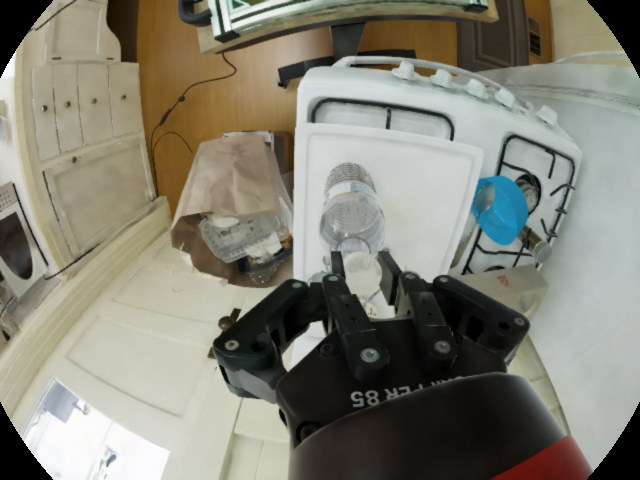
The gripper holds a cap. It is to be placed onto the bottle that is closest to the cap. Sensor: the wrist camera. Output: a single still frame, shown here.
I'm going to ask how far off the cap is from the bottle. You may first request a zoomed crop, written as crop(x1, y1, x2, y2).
crop(310, 220, 410, 320)
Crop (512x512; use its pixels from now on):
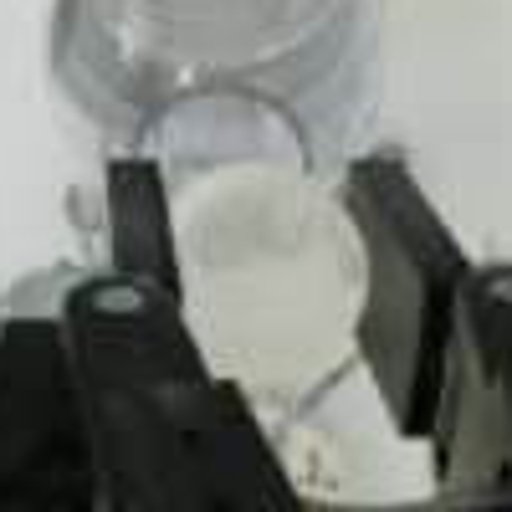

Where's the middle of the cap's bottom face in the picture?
[250, 261]

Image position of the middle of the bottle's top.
[222, 205]

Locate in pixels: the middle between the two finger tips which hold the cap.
[246, 224]

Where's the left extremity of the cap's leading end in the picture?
[148, 270]

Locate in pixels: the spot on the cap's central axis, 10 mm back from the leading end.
[263, 279]

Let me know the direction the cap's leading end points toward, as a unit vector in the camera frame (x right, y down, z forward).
[-0.01, -0.11, 0.99]

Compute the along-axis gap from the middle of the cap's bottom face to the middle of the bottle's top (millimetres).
17.6 mm

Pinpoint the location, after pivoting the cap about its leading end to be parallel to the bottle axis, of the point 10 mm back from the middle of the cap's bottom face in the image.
[253, 308]

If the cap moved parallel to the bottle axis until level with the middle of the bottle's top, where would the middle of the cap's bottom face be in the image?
[245, 187]

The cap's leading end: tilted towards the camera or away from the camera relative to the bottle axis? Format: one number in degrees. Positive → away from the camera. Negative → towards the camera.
24

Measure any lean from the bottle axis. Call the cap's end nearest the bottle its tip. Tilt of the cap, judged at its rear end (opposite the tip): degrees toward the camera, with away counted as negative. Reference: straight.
24°

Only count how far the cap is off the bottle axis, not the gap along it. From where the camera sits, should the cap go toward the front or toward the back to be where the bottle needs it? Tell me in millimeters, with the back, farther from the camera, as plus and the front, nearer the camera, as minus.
+3.0 mm

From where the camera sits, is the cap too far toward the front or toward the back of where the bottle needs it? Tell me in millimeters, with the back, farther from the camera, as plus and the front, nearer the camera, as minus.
-3.0 mm

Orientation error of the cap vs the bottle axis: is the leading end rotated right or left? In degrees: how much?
left, 8 degrees

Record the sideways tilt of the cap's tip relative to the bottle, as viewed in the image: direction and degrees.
Left, 8°
